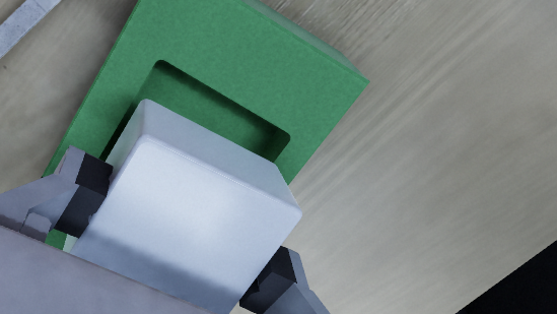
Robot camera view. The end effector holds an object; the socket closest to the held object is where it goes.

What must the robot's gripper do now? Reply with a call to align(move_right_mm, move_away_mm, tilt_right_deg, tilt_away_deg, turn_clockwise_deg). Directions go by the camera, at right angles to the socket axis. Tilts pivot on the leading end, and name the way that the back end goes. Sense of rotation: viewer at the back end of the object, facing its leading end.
align(2.7, -8.8, -8, 1, 0)

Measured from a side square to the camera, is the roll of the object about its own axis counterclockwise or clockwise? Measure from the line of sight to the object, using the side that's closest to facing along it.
clockwise
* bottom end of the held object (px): (174, 194)
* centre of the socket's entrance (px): (187, 157)
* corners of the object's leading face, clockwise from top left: (143, 95), (279, 165), (200, 277), (68, 222)
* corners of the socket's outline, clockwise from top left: (158, 56), (293, 136), (211, 244), (86, 177)
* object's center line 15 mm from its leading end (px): (176, 219)
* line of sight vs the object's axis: 32°
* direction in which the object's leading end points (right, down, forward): [-0.10, -0.35, 0.93]
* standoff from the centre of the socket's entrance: 12.4 mm
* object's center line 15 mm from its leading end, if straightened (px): (170, 219)
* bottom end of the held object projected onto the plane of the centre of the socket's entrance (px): (177, 176)
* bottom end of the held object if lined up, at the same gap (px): (185, 174)
